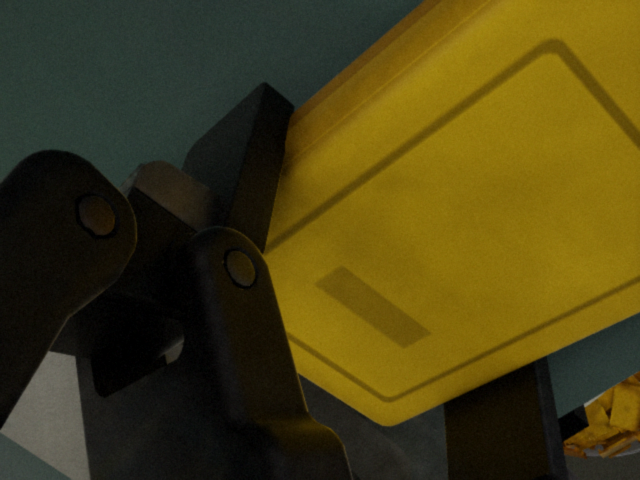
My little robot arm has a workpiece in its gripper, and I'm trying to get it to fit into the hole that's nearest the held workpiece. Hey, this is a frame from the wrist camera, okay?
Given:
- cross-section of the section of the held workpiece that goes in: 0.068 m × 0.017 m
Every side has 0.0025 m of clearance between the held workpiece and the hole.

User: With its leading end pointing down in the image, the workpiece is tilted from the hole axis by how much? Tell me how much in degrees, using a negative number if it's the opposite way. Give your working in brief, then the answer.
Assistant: Leading end at (278, 336)
50 mm back along its center line: (468, 218)
If it were straight, that would be at (451, 183)
The difference has a component of 38.3 px down in the image
At about 5.67 px/mm, that's 38.3 / 5.67 = 6.8 mm
Its back end leans asin(6.8 / 50) = 8° that way, so its leading end points up in the image
Answer: -8
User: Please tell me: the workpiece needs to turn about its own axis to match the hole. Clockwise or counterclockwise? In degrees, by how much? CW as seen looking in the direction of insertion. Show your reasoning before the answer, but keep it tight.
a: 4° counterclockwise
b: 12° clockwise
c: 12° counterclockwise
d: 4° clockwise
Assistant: Across its leading end, its midline runs from (152, 254) to (382, 405)
Matched to the hole, that would run from (163, 232) to (379, 429)
So it's rolled about 12° counterclockwise
Answer: b
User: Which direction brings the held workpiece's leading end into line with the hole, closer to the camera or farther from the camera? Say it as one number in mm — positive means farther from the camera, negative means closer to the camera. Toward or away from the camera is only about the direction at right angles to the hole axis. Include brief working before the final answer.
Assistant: Leading end at (278, 336), hole at (290, 401)
Gap along the axis ≈ 9.8 mm
Pushed straight in, it lands at (250, 361)
Its miss has a component of 6.0 px closer to the camera
Scale that way ≈ 2.83 px/mm
Offset = 6.0 / 2.83 = 2.1 mm
Answer: +2.1
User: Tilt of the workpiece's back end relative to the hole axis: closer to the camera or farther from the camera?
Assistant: closer
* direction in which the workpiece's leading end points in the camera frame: [-0.69, 0.48, 0.53]
